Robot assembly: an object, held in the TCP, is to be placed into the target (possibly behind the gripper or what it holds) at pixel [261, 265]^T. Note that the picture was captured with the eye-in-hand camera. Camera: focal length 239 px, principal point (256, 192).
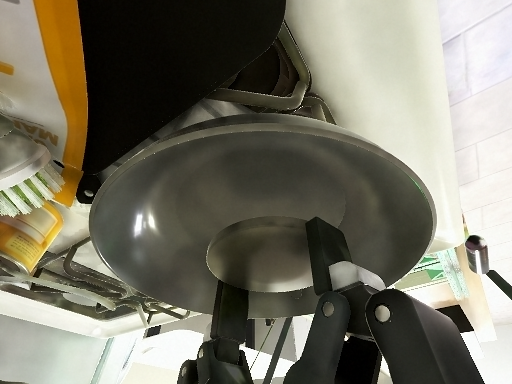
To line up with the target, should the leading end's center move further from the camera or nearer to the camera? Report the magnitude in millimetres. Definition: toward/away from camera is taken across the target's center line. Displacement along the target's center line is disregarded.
16.8 mm further
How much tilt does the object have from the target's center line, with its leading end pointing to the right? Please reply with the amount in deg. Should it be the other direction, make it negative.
0
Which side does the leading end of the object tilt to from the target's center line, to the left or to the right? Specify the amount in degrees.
0 deg
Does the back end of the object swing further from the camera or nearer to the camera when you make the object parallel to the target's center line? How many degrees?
0 deg
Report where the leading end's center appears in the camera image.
(272, 255)
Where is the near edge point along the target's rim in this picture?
(254, 129)
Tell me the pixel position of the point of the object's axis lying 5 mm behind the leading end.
(272, 263)
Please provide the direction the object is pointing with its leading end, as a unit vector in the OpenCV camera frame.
[0.01, -0.70, 0.71]
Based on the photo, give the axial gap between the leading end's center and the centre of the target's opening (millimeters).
2.6
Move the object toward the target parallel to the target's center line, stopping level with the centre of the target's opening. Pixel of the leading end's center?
(271, 252)
